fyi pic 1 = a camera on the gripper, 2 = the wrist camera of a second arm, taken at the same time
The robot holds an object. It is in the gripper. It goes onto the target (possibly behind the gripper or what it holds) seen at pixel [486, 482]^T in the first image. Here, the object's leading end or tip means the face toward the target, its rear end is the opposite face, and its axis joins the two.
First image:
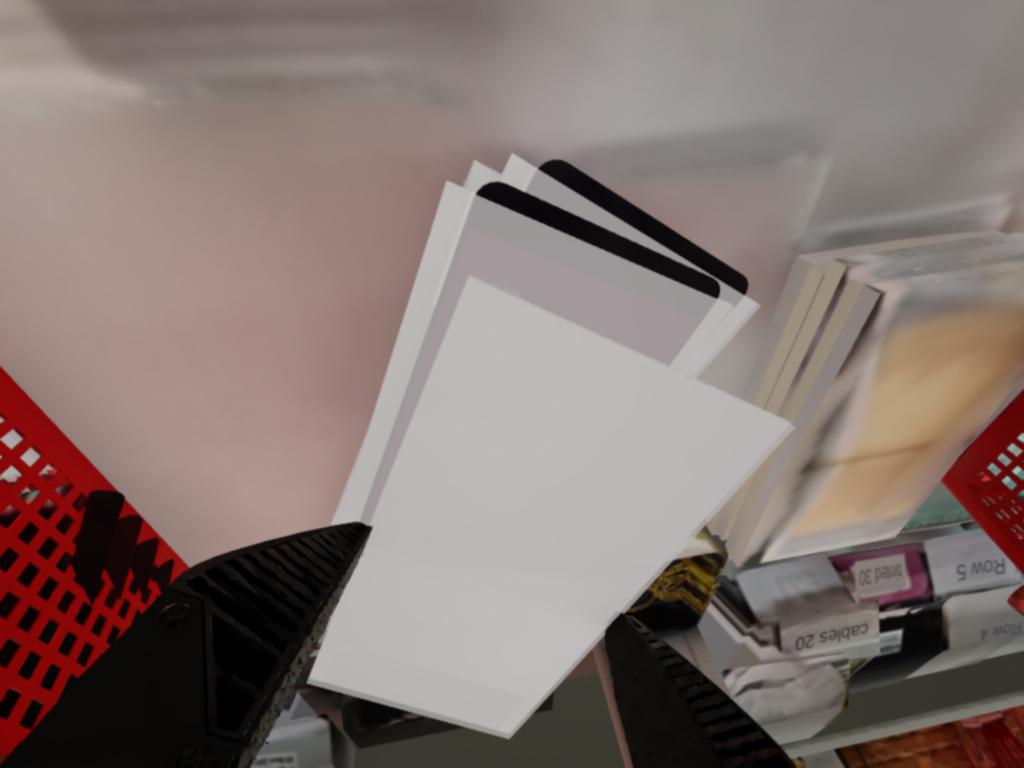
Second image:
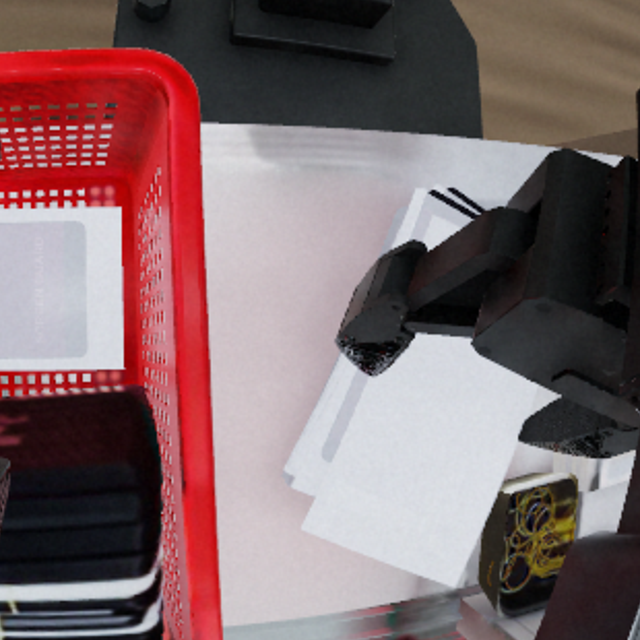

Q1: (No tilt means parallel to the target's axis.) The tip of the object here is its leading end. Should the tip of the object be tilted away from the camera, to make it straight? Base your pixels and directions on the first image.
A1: No

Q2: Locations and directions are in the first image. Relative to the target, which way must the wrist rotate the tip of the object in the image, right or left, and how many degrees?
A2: Left, 11 degrees

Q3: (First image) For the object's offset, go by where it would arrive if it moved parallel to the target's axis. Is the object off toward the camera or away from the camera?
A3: away from the camera
